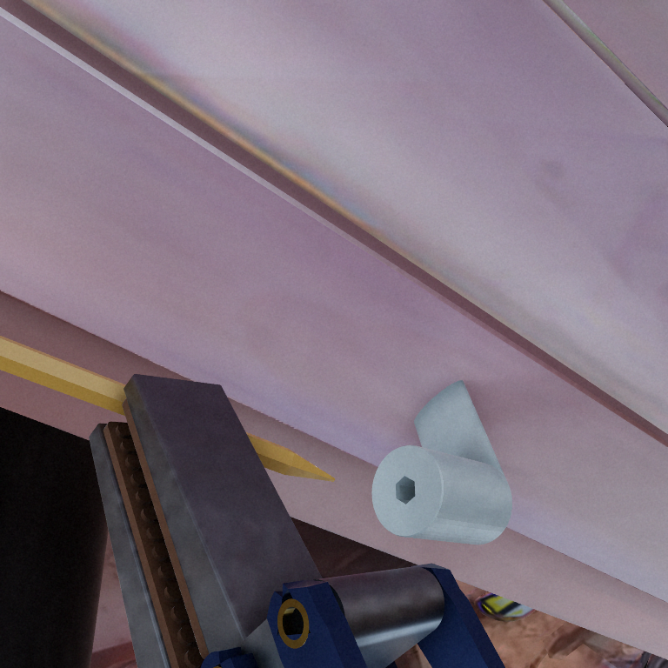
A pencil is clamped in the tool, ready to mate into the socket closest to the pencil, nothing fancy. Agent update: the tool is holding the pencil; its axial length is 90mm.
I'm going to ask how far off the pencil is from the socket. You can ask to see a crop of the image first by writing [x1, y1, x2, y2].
[200, 340, 470, 610]
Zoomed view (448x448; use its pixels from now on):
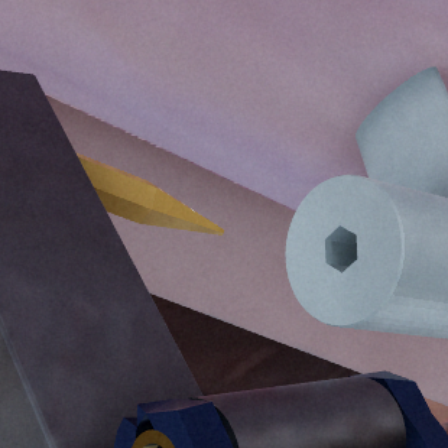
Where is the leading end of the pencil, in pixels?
(222, 232)
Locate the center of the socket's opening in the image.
(341, 249)
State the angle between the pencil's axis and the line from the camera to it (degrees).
58
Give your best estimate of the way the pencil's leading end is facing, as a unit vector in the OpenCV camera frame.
[0.79, 0.40, 0.46]
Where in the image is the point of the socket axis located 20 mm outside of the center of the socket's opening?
(255, 233)
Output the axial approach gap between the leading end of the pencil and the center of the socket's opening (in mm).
22.7
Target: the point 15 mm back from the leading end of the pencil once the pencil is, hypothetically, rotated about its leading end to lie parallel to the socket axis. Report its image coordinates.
(146, 218)
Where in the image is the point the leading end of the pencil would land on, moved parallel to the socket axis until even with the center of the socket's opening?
(321, 249)
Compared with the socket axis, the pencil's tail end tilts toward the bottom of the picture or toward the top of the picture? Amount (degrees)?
9° up
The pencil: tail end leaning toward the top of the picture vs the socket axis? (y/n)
yes
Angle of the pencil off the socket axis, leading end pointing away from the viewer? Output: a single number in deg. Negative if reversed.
-13
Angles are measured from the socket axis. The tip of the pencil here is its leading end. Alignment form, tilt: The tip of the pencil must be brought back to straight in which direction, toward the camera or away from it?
The tip must be brought back 13° away from the camera.
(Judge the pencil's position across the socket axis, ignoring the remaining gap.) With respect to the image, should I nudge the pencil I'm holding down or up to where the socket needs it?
up
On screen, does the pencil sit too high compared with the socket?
No
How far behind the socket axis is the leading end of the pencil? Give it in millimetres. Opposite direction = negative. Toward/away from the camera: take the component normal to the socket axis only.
4.0
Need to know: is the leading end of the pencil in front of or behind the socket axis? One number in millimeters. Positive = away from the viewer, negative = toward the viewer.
4.0
